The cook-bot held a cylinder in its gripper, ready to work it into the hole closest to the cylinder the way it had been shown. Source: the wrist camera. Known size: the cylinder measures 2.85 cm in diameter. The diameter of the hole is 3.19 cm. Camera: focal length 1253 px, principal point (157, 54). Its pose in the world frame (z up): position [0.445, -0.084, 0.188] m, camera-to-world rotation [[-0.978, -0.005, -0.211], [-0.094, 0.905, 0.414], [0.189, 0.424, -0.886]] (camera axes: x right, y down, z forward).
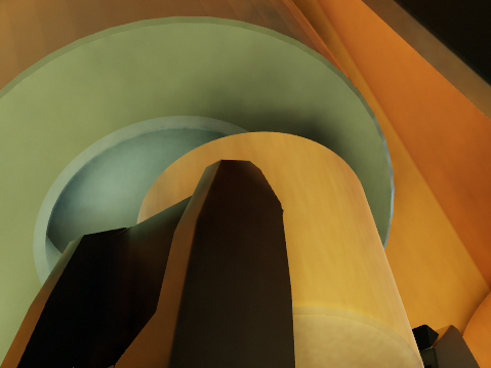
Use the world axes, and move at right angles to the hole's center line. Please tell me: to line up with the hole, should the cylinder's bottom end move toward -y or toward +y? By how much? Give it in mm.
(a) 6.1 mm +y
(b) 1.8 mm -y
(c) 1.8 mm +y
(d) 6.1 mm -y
a
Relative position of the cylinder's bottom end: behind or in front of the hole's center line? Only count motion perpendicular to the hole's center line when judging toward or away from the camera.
In front
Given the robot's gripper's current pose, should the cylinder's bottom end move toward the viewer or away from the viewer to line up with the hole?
Away
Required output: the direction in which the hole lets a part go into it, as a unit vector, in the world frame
[0.00, 0.00, -1.00]
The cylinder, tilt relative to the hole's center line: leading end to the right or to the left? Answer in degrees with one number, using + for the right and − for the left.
8
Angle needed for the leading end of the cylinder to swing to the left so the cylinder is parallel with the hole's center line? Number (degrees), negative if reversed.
8
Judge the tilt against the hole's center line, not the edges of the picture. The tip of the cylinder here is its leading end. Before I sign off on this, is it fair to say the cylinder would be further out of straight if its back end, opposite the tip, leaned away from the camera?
Yes
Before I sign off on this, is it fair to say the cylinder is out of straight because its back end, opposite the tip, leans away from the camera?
Yes
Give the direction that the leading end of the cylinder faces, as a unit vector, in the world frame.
[-0.10, -0.12, -0.99]
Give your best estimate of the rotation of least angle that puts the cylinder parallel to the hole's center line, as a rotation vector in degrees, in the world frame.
[7, -6, 0]
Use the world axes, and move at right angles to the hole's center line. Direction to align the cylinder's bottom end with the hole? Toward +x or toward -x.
+x
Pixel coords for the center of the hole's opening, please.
(169, 236)
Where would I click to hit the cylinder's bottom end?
(252, 225)
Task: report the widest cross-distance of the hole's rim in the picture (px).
248 px
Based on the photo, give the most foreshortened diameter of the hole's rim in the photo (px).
203 px
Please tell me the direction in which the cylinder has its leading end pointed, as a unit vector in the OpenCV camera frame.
[-0.08, -0.53, 0.84]
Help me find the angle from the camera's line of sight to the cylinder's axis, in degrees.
41°
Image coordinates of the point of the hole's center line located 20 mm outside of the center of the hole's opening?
(203, 332)
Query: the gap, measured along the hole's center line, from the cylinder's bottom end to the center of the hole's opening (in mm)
7.5 mm
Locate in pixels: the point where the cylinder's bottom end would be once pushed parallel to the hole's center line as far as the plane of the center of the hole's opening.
(237, 193)
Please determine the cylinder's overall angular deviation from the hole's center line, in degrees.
9°
